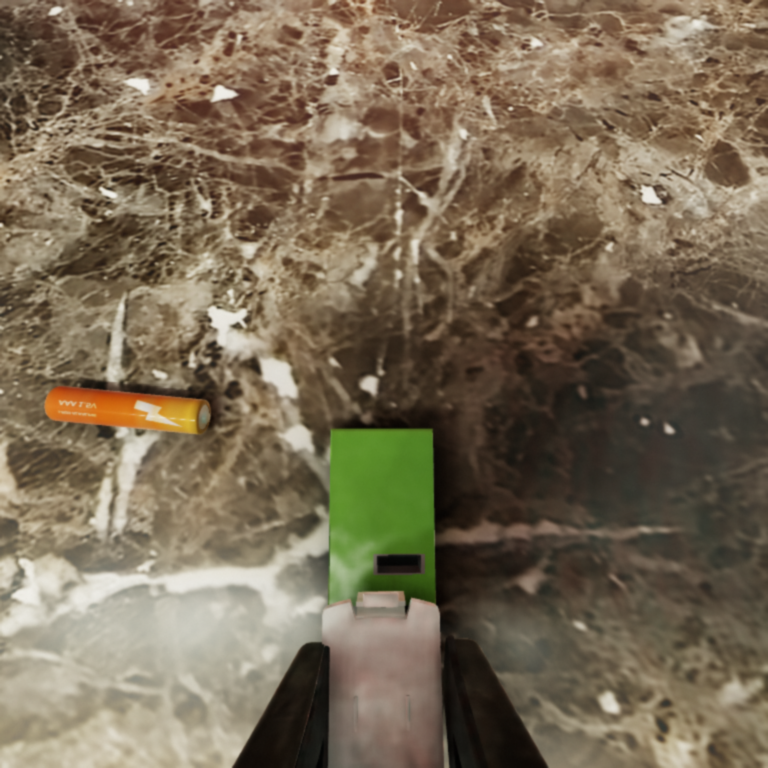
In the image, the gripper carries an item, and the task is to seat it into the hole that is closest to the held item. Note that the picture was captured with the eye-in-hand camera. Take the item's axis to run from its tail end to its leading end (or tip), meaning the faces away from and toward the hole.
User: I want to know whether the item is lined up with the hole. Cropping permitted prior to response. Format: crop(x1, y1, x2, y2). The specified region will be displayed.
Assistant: crop(310, 520, 440, 650)
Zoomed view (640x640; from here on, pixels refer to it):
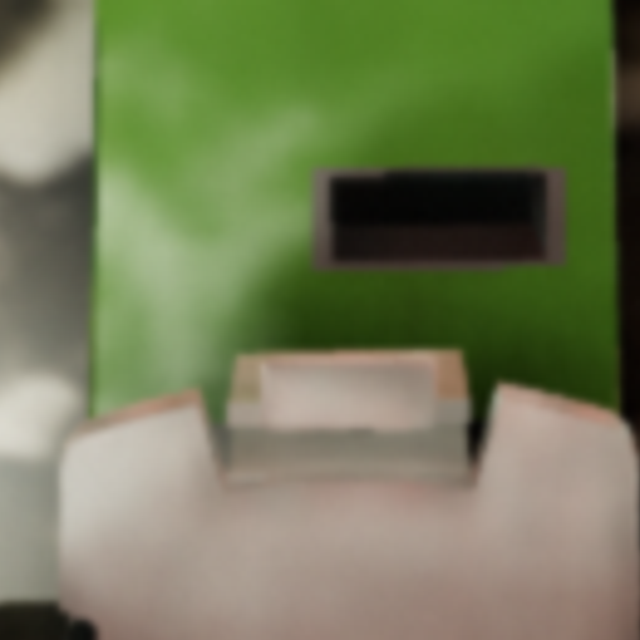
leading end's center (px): x=349, y=366
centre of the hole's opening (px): x=439, y=217
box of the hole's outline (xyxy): [331, 173, 546, 262]
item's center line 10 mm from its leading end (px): x=349, y=452
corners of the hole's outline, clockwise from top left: x=331, y=175, x=545, y=173, x=546, y=260, x=331, y=262
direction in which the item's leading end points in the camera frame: [-0.01, 0.14, 0.99]
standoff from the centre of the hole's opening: 11.0 mm
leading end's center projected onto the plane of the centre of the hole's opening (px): x=344, y=287
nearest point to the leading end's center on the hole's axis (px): x=454, y=288
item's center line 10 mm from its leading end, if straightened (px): x=354, y=454
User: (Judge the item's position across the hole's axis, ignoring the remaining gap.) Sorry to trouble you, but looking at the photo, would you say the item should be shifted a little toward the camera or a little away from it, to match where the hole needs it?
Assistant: toward
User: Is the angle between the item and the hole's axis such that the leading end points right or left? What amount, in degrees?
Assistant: 1 deg right
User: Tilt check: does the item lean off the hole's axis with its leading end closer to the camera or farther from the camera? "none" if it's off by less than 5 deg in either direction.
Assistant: none
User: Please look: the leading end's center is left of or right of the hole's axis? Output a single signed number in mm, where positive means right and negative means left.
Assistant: -5.5
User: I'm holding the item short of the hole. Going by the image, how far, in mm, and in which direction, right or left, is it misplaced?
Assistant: 5.5 mm, left
